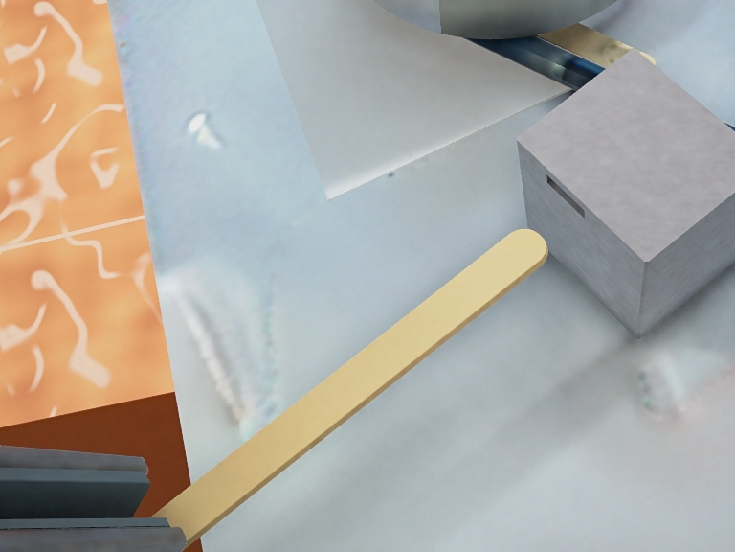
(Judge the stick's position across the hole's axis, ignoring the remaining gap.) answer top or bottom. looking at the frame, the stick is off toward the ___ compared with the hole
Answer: bottom
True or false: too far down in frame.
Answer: True
